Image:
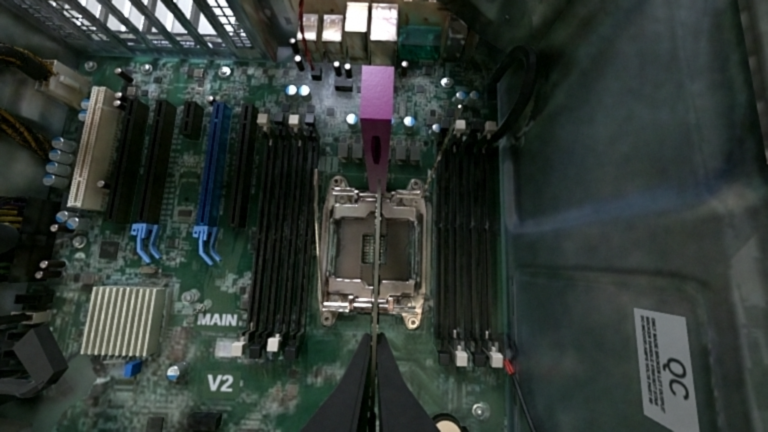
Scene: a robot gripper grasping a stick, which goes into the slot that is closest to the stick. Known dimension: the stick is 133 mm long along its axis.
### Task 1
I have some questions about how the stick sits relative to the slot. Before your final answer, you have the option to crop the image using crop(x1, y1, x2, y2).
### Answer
crop(200, 2, 630, 432)
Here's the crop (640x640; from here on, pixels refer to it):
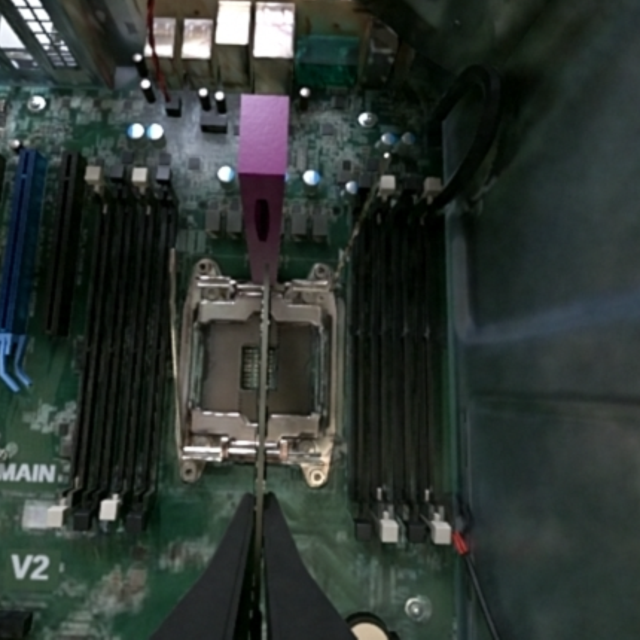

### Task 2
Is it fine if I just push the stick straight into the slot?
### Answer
No. Swing the stick's tail end 10° further from the camera, pivoting on its leading end. Shift the stick 2.1 mm to the left and 9.3 mm nearer to the camera. Then guide it straight in.

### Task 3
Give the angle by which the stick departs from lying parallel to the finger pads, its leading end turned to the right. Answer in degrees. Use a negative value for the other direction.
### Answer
1

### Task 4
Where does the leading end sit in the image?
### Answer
(266, 285)

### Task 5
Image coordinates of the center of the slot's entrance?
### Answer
(262, 223)

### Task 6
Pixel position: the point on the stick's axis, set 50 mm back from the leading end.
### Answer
(261, 454)

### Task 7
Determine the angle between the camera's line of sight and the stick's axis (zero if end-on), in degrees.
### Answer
67°

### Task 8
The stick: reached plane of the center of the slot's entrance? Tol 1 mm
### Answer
no

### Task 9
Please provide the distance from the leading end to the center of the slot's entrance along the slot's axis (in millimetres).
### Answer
16.6 mm

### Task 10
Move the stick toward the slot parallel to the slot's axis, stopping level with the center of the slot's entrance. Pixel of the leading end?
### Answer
(268, 234)
